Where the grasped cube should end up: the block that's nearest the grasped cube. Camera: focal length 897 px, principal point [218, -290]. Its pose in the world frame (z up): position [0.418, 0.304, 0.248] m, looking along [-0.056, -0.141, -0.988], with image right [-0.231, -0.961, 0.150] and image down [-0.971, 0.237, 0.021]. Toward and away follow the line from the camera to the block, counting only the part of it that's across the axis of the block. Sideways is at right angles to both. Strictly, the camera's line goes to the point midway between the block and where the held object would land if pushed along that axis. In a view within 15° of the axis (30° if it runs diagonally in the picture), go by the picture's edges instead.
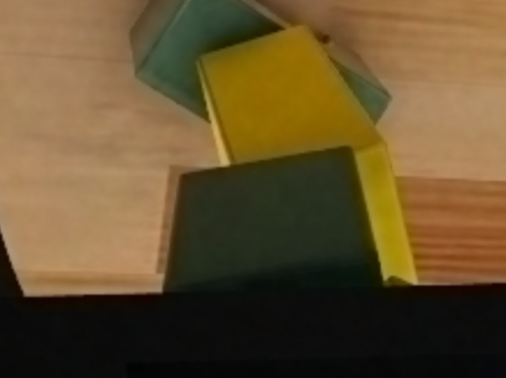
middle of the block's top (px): [331, 239]
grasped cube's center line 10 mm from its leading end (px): [283, 282]
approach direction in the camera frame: [-0.15, -0.02, 0.99]
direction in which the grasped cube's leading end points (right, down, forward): [0.03, -0.02, 1.00]
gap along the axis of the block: 14.4 mm
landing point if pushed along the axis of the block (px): [263, 193]
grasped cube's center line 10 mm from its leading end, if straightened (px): [294, 282]

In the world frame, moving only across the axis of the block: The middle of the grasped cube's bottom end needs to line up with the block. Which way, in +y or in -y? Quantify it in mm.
-y, 10.1 mm

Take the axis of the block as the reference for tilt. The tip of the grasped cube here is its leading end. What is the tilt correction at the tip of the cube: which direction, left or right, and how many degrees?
Left, 10°

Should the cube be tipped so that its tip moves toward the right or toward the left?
Its tip should move toward the left.

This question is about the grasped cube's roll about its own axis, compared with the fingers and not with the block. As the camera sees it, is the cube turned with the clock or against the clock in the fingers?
against

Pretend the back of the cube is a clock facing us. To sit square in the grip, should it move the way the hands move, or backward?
It should move the way the hands move, 8°.

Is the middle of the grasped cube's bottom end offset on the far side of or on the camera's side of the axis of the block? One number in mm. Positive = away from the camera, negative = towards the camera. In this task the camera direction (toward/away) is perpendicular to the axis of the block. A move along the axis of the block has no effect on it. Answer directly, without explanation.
-13.5

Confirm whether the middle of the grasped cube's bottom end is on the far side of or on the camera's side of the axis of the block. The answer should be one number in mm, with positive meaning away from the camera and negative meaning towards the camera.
-13.5

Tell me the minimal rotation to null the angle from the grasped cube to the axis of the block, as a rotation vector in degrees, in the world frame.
[10, -2, 0]

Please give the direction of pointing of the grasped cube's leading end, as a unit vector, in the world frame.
[-0.04, -0.17, -0.98]

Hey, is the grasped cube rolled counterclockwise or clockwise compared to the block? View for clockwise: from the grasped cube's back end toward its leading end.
clockwise
